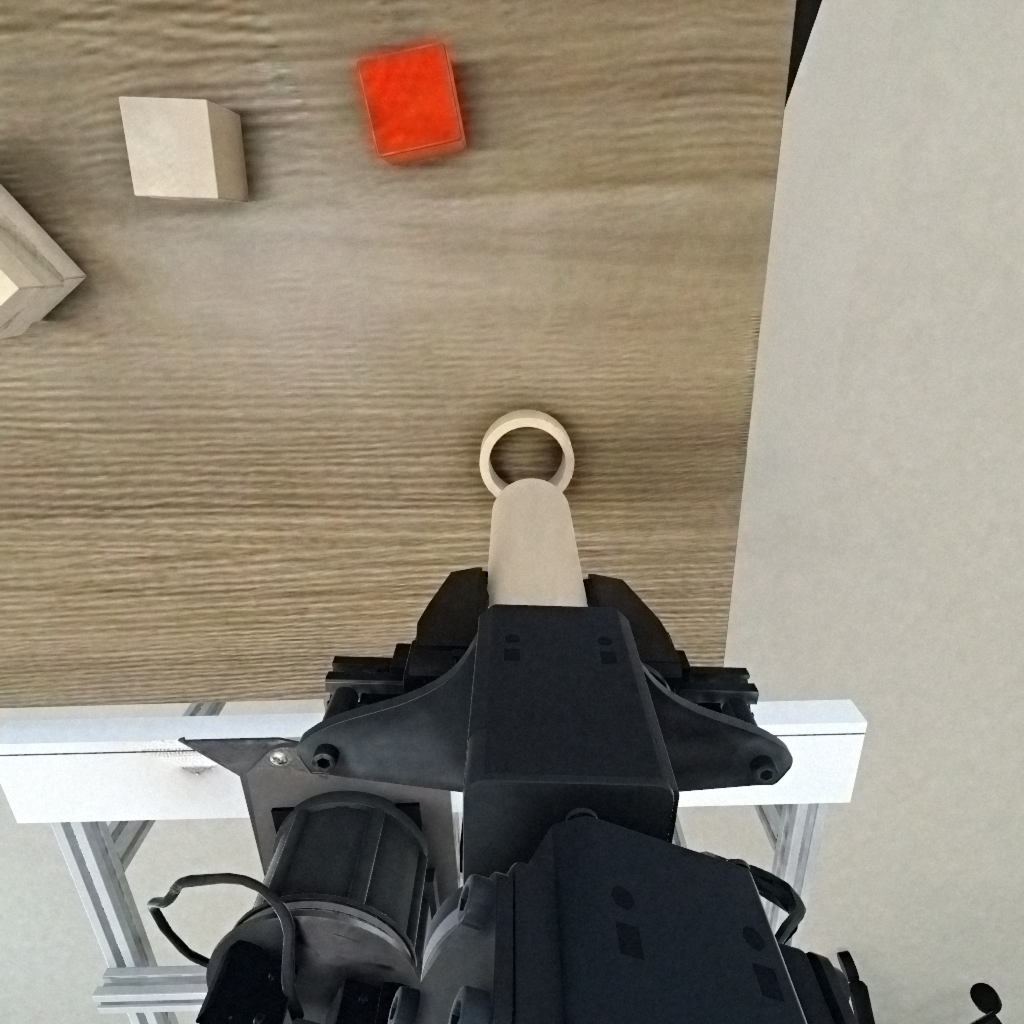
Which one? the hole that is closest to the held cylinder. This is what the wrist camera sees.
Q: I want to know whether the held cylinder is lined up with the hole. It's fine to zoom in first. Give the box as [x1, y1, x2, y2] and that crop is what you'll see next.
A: [410, 400, 660, 650]
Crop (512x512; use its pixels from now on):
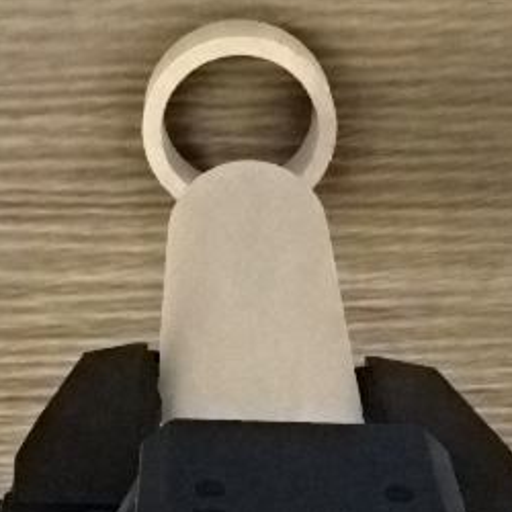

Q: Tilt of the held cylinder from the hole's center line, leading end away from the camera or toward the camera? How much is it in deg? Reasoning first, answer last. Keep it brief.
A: If it were straight, the held cylinder would be seen about 23° from end-on
It's seen about 24° from end-on
Its tail end leans 24 - 23 = 1° away from the camera, so its leading end points toward the camera
Final answer: 1° toward

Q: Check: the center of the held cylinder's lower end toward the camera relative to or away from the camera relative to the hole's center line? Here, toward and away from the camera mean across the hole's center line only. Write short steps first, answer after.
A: Leading end at [247, 234], hole at [239, 131]
Gap along the axis ≈ 42.7 mm
Pushed straight in, it lands at [240, 155]
Its miss has a component of 24.4 px away from the camera
Scale that way ≈ 4.5 px/mm
Offset = 24.4 / 4.5 = 5.4 mm
Final answer: away

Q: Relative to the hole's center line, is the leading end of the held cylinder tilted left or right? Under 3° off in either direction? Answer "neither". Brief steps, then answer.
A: Leading end at [247, 234]
50 mm back along its center line: [255, 370]
If it were straight, that would be at [259, 365]
The difference has a component of 4.2 px left
At about 6.75 px/mm, that's 4.2 / 6.75 = 0.6 mm
Its tail end leans asin(0.6 / 50) = 1° that way, so its leading end points right
Final answer: neither
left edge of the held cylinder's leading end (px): [168, 241]
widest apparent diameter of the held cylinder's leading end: 160 px
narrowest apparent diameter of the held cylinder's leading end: 145 px
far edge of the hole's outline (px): [246, 204]
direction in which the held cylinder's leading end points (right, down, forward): [0.00, -0.40, 0.92]
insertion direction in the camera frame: [-0.01, -0.39, 0.92]
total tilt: 1°
